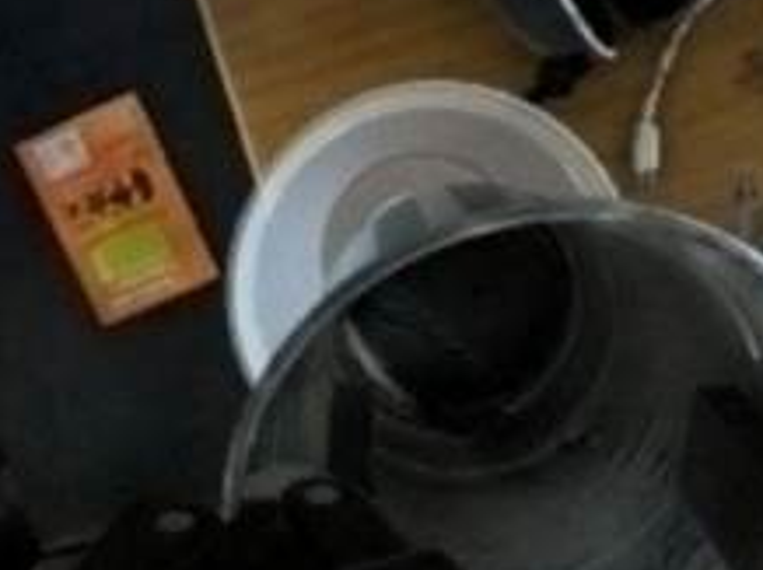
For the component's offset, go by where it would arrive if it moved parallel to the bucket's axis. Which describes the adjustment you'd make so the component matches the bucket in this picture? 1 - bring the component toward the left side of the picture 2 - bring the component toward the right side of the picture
1

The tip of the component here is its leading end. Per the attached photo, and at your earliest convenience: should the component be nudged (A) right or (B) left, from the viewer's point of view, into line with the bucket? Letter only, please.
B

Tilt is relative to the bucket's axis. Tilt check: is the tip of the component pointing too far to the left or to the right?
left

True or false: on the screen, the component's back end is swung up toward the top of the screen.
False
